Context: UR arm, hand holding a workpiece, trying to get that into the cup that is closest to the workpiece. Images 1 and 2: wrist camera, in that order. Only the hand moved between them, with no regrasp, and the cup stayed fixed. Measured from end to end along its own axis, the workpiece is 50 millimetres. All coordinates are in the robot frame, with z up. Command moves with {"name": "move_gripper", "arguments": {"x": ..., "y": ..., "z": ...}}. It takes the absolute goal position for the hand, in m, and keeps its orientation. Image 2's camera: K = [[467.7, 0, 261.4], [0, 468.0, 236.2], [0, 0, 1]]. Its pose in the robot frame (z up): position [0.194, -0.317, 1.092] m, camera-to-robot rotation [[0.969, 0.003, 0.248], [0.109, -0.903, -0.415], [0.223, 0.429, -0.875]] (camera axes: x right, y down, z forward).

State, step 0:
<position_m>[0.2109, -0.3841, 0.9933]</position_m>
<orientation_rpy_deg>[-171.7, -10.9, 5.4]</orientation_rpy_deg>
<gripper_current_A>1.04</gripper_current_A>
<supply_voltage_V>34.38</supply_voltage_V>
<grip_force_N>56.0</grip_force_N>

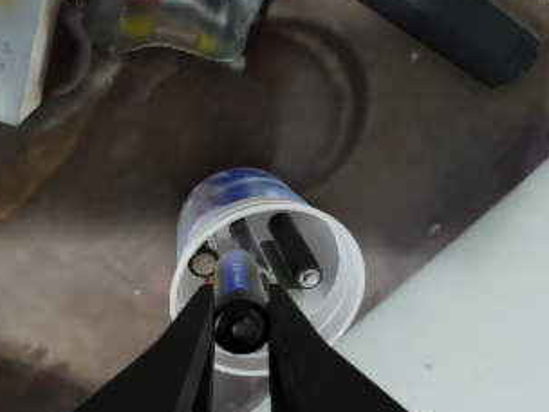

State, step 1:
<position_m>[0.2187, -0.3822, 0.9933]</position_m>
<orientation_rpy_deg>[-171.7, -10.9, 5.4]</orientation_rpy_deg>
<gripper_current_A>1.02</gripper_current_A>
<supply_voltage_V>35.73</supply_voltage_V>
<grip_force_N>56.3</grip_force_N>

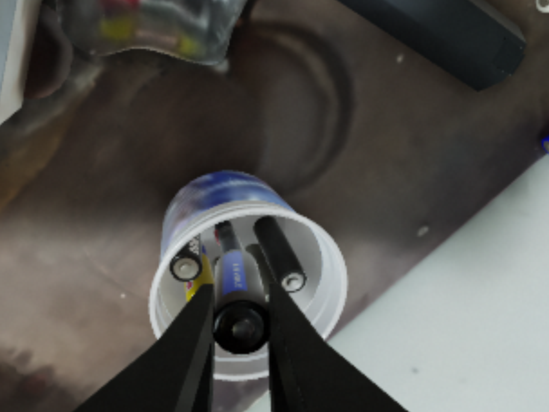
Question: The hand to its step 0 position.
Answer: {"name": "move_gripper", "arguments": {"x": 0.2109, "y": -0.3841, "z": 0.9933}}
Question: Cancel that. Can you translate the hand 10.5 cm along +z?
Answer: {"name": "move_gripper", "arguments": {"x": 0.2187, "y": -0.3822, "z": 1.0983}}
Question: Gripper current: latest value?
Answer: 1.02 A
